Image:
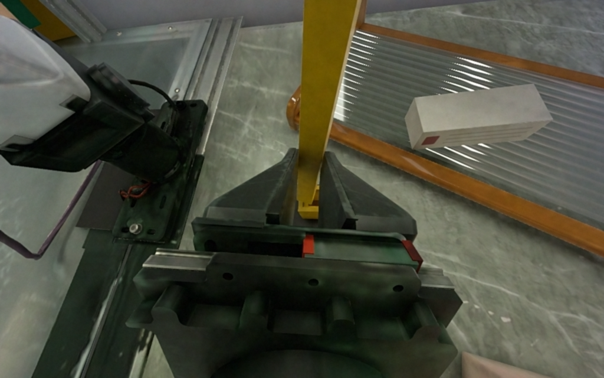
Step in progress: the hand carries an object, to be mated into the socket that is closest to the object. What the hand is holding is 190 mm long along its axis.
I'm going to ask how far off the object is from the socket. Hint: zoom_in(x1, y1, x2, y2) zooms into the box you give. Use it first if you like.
zoom_in(260, 150, 360, 250)
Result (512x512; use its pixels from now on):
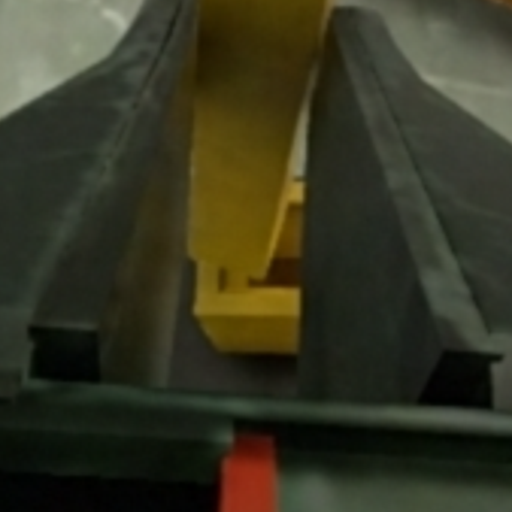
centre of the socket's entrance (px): (268, 247)
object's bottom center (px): (236, 239)
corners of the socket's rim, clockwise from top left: (225, 203), (315, 203), (313, 292), (220, 291)
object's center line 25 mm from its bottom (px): (245, 181)
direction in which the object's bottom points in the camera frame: [-0.04, 0.41, 0.91]
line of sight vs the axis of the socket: 19°
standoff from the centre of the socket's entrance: 4 mm
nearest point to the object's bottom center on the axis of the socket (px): (266, 240)
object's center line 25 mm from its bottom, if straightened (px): (217, 190)
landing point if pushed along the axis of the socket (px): (239, 246)

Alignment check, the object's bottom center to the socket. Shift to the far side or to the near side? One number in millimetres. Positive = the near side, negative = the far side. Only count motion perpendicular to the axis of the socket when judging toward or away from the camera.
2

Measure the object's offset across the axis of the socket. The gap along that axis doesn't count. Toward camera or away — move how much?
2 mm toward the camera.

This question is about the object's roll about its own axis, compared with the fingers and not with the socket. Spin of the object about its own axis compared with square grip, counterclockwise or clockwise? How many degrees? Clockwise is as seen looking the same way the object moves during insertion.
14° clockwise

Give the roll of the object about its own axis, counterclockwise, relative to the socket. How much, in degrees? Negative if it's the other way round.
-15

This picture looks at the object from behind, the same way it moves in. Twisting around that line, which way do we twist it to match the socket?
Counterclockwise.

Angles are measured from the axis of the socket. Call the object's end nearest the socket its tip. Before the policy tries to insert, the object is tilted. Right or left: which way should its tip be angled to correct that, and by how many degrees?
Right, 11 degrees
